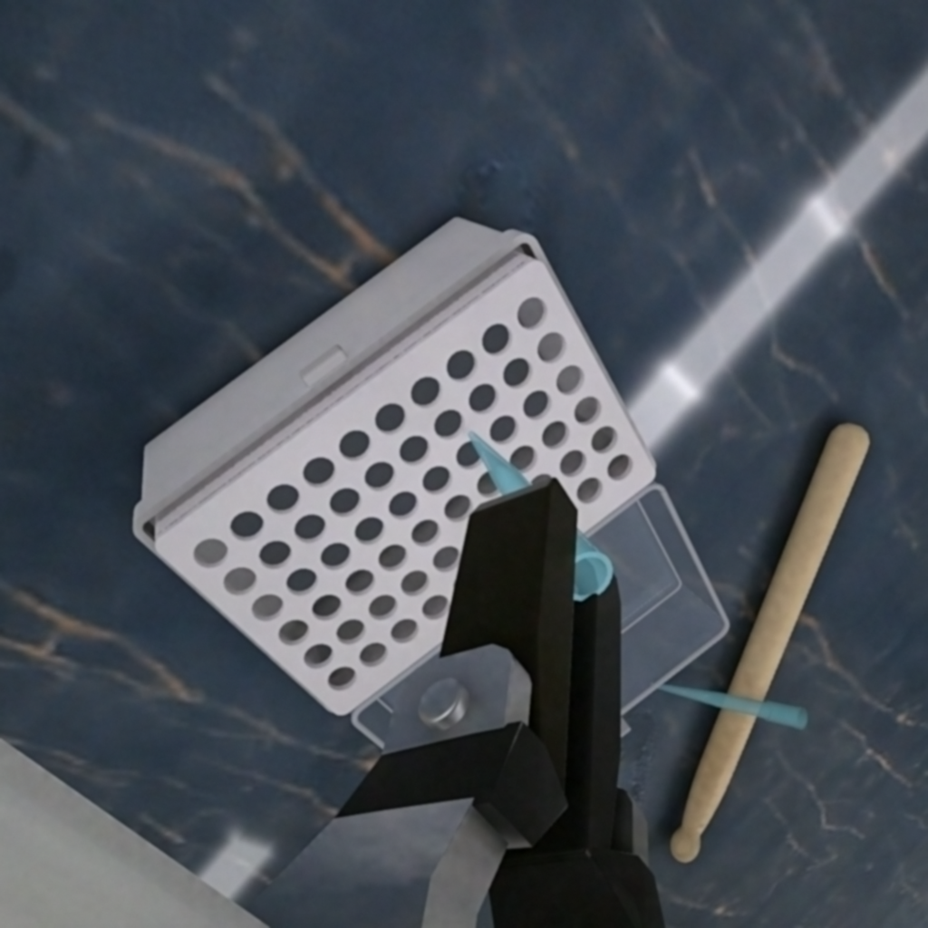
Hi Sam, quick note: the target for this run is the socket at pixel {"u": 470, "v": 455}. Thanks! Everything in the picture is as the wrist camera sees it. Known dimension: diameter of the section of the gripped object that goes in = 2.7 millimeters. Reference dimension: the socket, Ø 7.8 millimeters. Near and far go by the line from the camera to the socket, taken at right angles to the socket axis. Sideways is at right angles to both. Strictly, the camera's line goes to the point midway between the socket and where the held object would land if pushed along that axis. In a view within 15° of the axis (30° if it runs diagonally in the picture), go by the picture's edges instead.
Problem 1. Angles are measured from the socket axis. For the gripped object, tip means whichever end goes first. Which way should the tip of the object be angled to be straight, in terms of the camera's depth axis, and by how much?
Toward the camera, 3°
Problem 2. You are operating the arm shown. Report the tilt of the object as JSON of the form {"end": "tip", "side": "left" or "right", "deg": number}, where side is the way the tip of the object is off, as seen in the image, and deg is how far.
{"end": "tip", "side": "right", "deg": 2}
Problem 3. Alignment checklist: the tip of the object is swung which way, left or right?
right
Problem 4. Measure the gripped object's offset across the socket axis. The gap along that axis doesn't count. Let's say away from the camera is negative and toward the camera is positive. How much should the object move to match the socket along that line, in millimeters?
-5.4 mm
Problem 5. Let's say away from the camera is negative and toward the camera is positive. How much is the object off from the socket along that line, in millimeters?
+5.4 mm
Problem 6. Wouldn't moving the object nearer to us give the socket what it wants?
No
